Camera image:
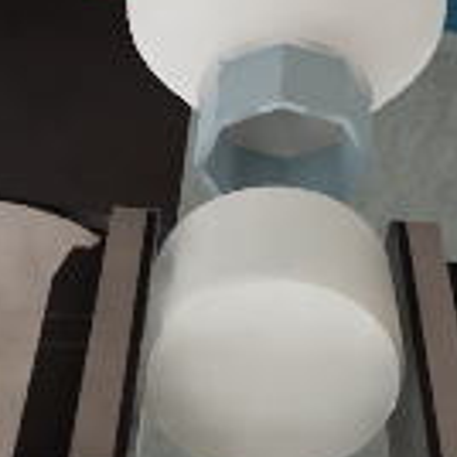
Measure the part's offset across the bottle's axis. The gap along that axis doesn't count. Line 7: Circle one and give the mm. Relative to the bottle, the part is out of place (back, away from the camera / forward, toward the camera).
Back, away from the camera, 2.4 mm
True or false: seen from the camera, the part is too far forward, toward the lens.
False
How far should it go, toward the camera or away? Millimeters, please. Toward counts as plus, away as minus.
+2.4 mm
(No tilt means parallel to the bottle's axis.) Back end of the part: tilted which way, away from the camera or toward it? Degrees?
Toward the camera, 13°
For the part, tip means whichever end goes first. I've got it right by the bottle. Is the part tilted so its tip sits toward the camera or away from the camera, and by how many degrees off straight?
Tip away from the camera, 13°
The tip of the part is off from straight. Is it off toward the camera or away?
away
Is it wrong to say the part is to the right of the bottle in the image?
Yes
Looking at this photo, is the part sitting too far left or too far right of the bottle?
It's sitting too far left.
